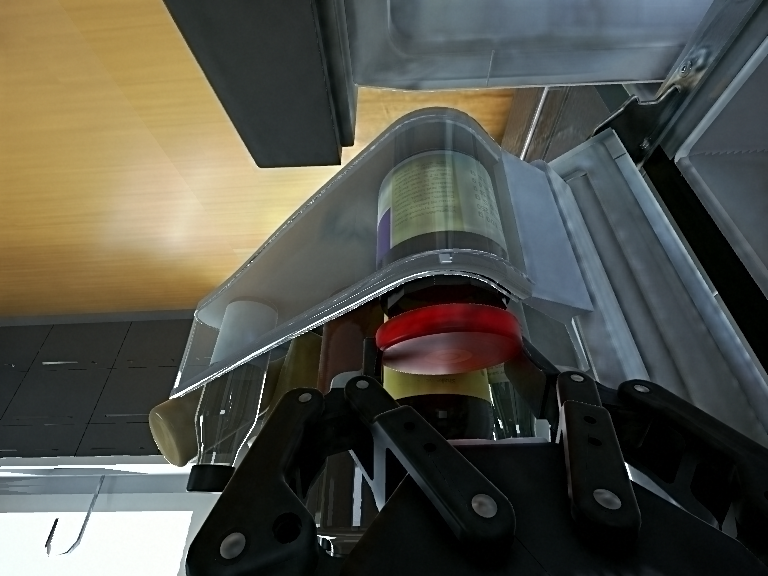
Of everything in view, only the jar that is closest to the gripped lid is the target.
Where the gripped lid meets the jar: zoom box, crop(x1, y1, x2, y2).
crop(350, 200, 570, 420)
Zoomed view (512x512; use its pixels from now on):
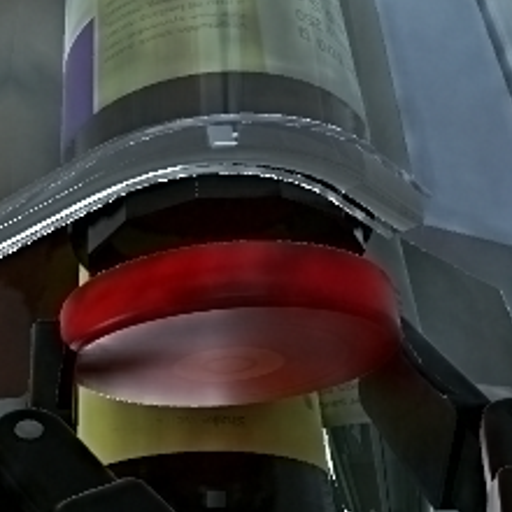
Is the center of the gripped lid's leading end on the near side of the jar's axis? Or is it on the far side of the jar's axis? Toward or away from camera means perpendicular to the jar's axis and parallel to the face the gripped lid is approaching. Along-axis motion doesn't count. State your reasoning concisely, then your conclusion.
Leading end at (222, 311), jar at (221, 270)
Gap along the axis ≈ 11.3 mm
Pushed straight on, it lands at (216, 260)
Its miss has a component of 10.5 px to the near side
Scale that way ≈ 2.21 px/mm
Offset = 10.5 / 2.21 = 4.8 mm
Answer: Near side
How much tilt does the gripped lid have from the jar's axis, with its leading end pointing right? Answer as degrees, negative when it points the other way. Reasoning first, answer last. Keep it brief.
Leading end at (222, 311)
10 mm back along its center line: (227, 360)
If it were straight, that would be at (227, 359)
The difference has a component of 0.7 px right
At about 5.31 px/mm, that's 0.7 / 5.31 = 0.1 mm
Its back end leans asin(0.1 / 10) = 1° that way, so its leading end points left
Answer: -1
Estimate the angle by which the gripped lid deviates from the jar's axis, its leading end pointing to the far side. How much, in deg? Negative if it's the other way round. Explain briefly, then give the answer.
Leading end at (222, 311)
10 mm back along its center line: (227, 360)
If it were straight, that would be at (227, 359)
The difference has a component of 1.1 px to the far side
At about 1.88 px/mm, that's 1.1 / 1.88 = 0.6 mm
Its back end leans asin(0.6 / 10) = 3° that way, so its leading end points to the near side
Answer: -3
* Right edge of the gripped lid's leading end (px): (391, 295)
